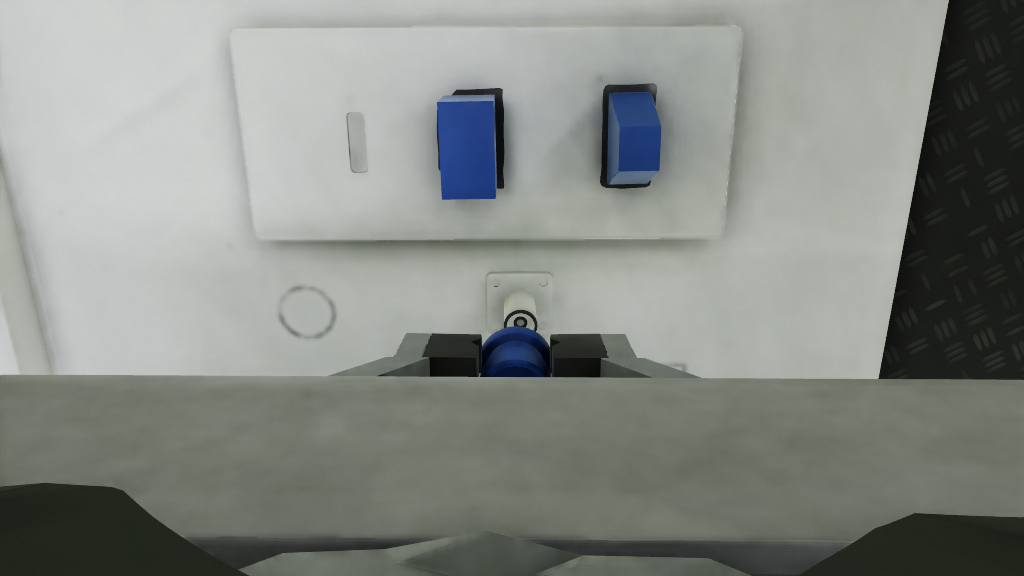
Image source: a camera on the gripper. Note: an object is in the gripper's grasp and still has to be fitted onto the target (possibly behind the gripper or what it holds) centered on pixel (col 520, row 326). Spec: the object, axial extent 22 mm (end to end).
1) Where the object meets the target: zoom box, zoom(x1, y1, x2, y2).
zoom(400, 230, 620, 450)
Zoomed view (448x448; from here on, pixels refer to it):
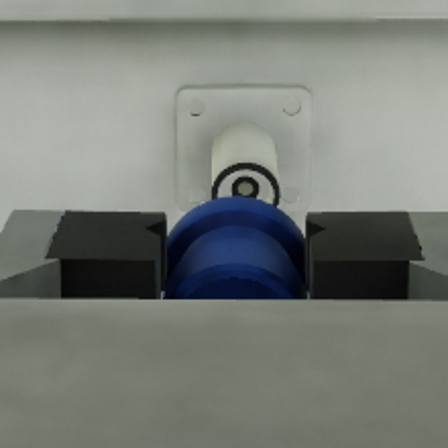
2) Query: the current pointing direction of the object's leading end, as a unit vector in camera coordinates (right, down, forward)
[0.01, -0.33, 0.94]
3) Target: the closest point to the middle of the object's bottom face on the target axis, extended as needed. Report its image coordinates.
(251, 321)
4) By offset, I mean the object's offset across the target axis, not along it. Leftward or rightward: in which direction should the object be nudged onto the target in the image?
Rightward
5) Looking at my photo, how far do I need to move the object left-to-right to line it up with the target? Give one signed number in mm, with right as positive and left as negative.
+1.3 mm
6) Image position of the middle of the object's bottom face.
(236, 262)
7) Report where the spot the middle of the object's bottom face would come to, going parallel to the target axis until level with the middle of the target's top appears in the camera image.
(233, 145)
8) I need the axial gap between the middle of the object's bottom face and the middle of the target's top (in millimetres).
32.6 mm
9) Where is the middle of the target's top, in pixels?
(245, 196)
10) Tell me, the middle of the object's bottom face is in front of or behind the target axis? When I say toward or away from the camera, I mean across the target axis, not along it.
In front
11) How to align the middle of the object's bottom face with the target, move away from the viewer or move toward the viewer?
Away
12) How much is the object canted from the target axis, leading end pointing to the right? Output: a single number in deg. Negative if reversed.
1
